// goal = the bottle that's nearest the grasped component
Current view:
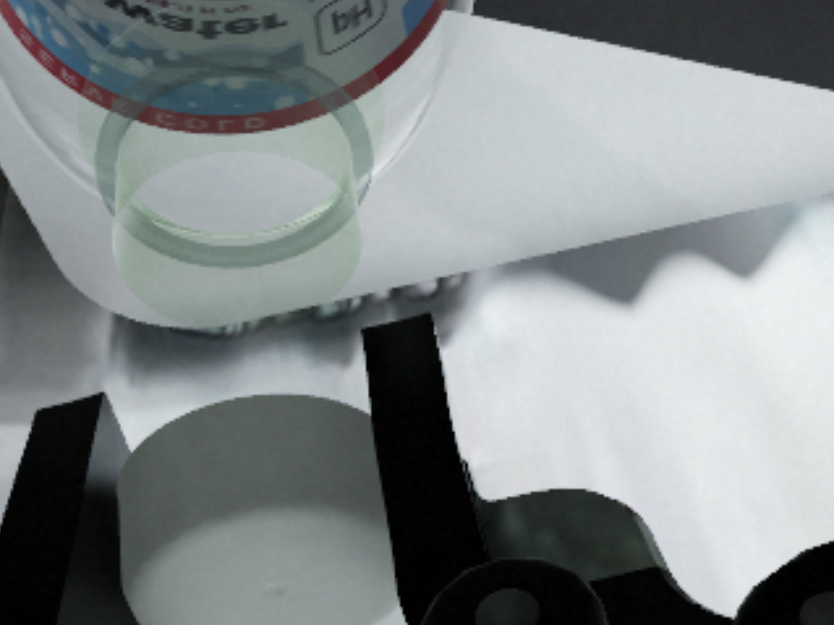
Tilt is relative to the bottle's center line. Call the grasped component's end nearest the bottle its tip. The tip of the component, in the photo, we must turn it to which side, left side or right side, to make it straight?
right
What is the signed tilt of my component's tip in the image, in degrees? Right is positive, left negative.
-3°
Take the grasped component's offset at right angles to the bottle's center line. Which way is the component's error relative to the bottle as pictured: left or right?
Right
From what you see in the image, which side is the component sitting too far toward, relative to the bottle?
The right
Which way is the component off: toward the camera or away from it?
Away from the camera, 17 mm.
